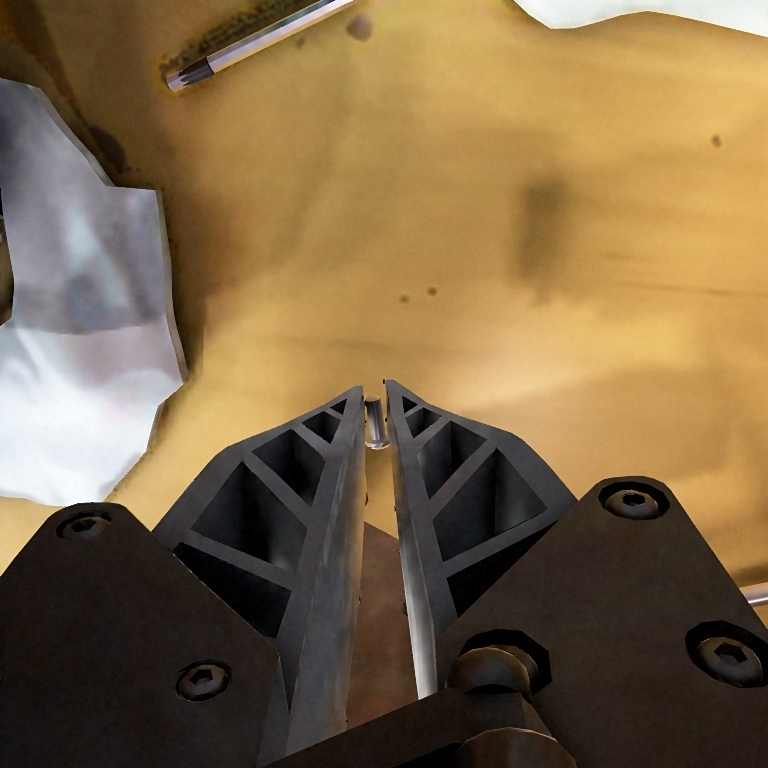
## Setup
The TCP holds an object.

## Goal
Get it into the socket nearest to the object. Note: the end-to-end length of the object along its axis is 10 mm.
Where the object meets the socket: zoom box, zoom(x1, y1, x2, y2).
zoom(230, 350, 550, 670)
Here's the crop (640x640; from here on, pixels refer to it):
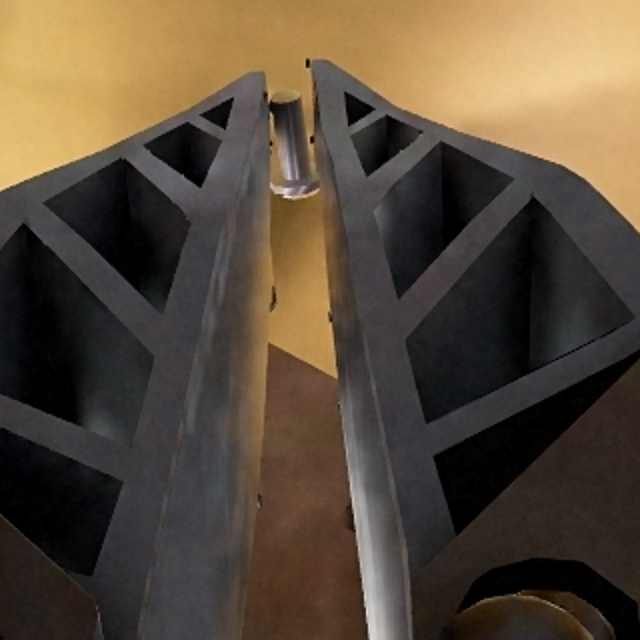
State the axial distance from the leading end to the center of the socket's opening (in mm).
27.6
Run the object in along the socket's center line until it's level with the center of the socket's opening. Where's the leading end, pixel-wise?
[337, 461]
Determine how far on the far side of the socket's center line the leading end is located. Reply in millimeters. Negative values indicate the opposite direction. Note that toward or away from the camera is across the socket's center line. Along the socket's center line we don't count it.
9.8
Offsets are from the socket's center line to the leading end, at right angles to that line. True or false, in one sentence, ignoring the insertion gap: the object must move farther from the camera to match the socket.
False, it must not move farther from the camera.
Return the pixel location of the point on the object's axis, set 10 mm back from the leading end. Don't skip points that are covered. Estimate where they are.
[284, 90]
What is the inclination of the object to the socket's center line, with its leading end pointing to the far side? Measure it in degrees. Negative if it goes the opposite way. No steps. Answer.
6
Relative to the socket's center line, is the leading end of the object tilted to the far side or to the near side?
Far side
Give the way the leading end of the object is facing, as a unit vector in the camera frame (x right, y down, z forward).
[0.14, 0.93, 0.35]
